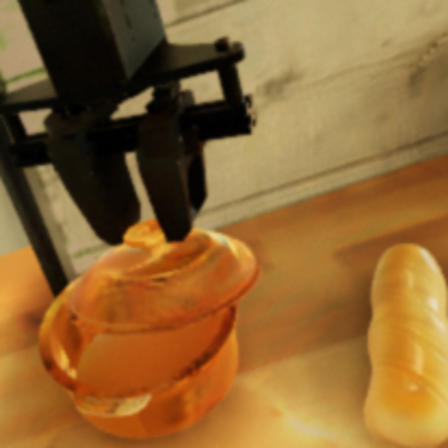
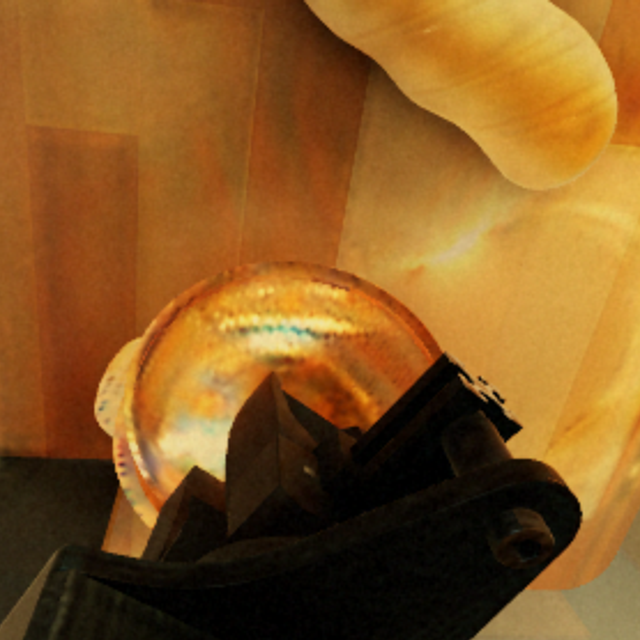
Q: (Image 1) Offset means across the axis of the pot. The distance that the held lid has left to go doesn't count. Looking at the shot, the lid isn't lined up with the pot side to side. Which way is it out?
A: Right
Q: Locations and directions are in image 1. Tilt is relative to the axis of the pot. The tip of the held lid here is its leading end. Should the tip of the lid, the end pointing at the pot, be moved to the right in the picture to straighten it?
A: Yes
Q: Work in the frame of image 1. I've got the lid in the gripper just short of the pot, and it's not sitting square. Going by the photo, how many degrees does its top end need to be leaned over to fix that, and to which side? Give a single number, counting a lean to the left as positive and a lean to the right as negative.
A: 3°
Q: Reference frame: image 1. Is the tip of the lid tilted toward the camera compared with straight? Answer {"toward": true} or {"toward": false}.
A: {"toward": true}
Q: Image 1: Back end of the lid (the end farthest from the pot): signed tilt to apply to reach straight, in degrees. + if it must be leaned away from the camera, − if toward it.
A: -14°
